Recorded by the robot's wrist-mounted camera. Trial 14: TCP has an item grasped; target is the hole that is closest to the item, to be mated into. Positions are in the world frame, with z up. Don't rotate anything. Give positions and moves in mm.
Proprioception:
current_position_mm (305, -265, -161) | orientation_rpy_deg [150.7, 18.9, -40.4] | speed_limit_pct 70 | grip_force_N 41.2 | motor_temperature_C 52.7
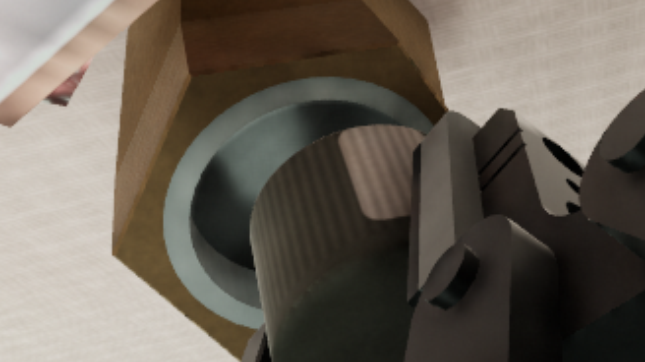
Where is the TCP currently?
(305, -265, -161)
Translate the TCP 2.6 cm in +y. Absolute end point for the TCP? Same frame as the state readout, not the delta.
(305, -239, -161)
